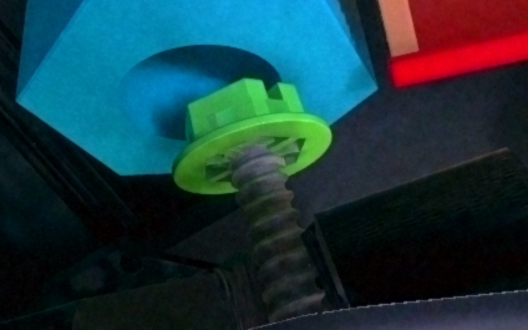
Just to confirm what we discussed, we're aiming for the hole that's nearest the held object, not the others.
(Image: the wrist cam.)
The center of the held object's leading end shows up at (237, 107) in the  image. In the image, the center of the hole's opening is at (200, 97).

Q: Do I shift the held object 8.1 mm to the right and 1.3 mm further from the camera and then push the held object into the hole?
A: Not yet. That move goes the wrong way. Tilt the held object's back end 10 degrees to the left and 7 degrees nearer to the camera, pivoting on its leading end. Move the held object 8.1 mm to the left and 1.3 mm further from the camera. Then slide it straight in.
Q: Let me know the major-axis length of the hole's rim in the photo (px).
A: 167 px
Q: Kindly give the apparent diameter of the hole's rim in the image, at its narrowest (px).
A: 95 px
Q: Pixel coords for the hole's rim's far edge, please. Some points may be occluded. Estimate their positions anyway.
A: (205, 140)
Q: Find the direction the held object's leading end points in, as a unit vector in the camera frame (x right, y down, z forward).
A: [-0.24, -0.84, 0.48]
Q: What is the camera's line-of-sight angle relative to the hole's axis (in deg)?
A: 55 degrees
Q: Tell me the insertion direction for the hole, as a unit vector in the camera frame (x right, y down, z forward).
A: [-0.07, -0.80, 0.59]
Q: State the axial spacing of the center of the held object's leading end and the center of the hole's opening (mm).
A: 4.7 mm
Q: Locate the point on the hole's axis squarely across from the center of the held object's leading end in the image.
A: (201, 114)
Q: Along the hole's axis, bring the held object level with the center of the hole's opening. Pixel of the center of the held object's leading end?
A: (235, 90)
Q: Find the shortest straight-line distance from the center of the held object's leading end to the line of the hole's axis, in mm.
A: 8.2 mm
